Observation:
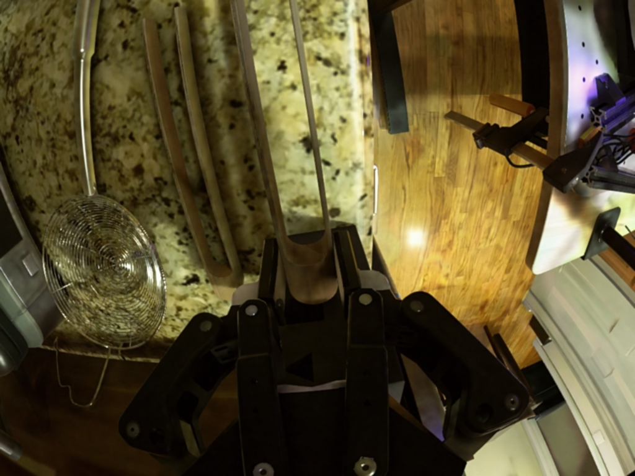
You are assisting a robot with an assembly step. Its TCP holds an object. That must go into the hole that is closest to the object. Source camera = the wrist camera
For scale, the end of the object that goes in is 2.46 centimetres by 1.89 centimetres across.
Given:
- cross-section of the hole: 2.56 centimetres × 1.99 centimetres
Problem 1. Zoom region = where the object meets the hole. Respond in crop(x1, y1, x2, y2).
crop(210, 170, 430, 390)
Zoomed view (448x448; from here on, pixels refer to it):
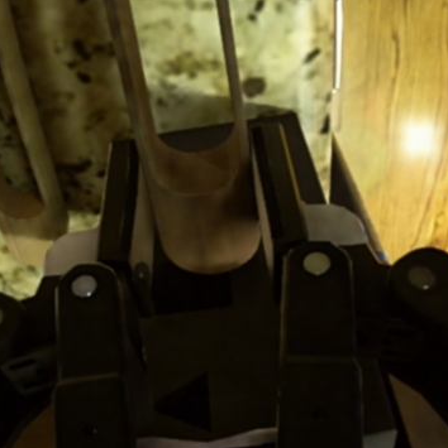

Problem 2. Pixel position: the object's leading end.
(215, 250)

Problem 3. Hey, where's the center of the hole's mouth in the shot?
(184, 284)

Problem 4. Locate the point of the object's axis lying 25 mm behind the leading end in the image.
(201, 177)

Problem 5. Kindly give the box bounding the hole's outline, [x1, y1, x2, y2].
[137, 253, 233, 318]

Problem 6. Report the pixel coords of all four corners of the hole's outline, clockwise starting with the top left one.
(140, 265), (227, 253), (233, 305), (137, 318)

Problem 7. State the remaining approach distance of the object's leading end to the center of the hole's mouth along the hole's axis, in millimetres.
8 mm

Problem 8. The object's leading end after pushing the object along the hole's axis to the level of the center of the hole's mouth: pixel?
(219, 269)

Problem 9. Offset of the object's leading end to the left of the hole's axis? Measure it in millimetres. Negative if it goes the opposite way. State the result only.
-11

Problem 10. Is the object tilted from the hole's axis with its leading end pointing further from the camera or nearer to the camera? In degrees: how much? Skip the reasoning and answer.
1° nearer

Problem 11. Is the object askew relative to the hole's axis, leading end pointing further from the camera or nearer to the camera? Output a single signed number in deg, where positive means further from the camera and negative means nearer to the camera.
-1

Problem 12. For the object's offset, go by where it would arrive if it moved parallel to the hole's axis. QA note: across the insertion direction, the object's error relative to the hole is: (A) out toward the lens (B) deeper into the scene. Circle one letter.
B

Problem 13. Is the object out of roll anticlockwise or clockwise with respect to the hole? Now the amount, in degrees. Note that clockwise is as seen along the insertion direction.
1° clockwise

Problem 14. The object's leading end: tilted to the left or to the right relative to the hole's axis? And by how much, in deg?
1° left

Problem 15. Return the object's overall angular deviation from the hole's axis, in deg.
2
